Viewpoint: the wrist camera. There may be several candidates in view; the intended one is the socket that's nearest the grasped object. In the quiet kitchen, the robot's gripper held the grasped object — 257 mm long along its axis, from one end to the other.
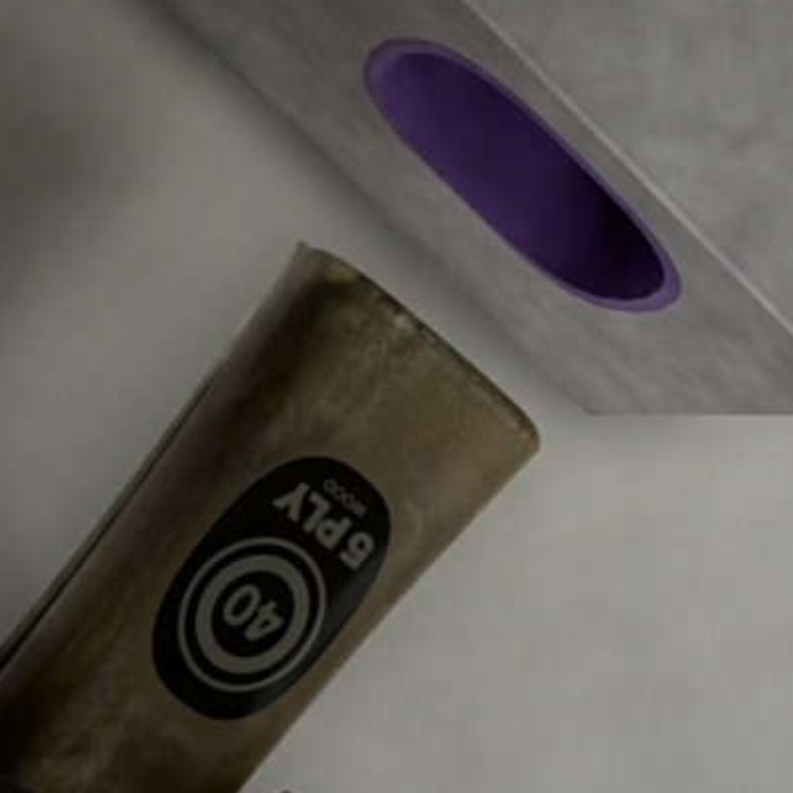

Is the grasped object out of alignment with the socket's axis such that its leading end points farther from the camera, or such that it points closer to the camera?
Closer

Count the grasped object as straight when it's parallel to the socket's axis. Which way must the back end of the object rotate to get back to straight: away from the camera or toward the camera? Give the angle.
Toward the camera, 6°

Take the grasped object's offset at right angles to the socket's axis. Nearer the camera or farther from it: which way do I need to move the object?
Farther from it.

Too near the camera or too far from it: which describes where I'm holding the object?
Too near the camera.
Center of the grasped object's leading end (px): [421, 338]
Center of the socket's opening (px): [517, 182]
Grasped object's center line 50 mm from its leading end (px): [94, 733]
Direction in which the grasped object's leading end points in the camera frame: [0.62, -0.74, 0.28]
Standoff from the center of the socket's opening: 0.0223 m
